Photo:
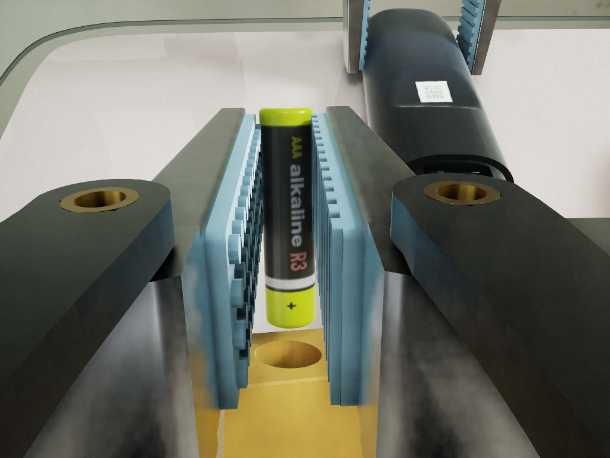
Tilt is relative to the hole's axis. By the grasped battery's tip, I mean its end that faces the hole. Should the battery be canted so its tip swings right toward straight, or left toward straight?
Left
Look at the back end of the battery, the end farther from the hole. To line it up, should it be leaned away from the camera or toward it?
Away
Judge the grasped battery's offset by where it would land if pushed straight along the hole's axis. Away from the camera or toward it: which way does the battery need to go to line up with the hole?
toward
